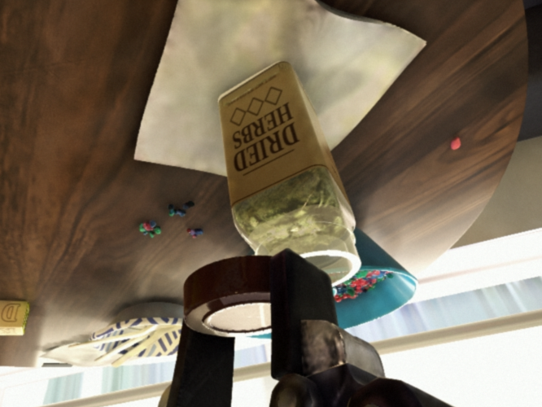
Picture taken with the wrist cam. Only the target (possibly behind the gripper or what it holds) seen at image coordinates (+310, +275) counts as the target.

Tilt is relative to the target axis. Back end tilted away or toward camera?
toward
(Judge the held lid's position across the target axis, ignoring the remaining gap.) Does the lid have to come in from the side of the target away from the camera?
No
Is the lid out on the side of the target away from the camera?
No
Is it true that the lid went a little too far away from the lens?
No
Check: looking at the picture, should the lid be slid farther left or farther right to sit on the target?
Farther right
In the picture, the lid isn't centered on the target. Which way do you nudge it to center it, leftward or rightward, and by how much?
Rightward, 24.2 mm
